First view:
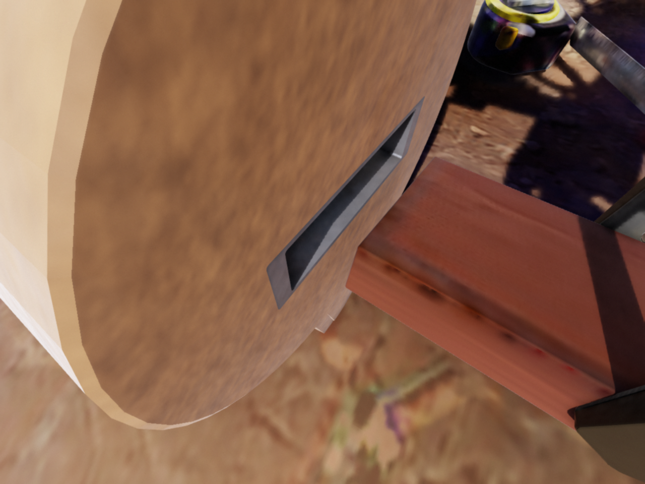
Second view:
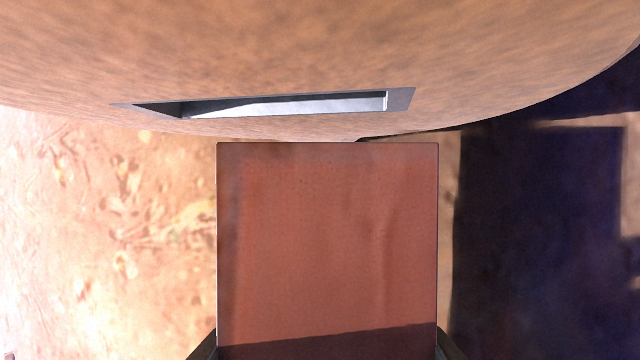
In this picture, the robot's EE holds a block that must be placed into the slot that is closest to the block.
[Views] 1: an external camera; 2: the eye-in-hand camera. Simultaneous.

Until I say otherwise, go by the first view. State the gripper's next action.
Turn the block 11 degrees counterclockwise, as seen from its back end. Shift the block 0.8 mm up in the image and 21.6 mm toward the camera. Then slide it straight in.
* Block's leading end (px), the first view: (395, 212)
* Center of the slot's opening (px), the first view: (359, 192)
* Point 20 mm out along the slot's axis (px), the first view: (426, 225)
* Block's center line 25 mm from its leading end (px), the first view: (467, 248)
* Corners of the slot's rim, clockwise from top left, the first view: (416, 108), (401, 157), (291, 291), (284, 252)
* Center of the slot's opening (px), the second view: (262, 107)
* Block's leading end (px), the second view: (326, 144)
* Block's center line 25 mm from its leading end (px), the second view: (326, 226)
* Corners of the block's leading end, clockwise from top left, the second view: (214, 141), (440, 141), (418, 147), (234, 147)
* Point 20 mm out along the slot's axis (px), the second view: (262, 184)
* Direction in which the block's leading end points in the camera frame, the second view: [0.00, -1.00, -0.02]
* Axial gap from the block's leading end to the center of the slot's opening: 8.2 mm
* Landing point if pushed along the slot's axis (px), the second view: (326, 118)
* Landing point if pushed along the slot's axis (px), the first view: (374, 202)
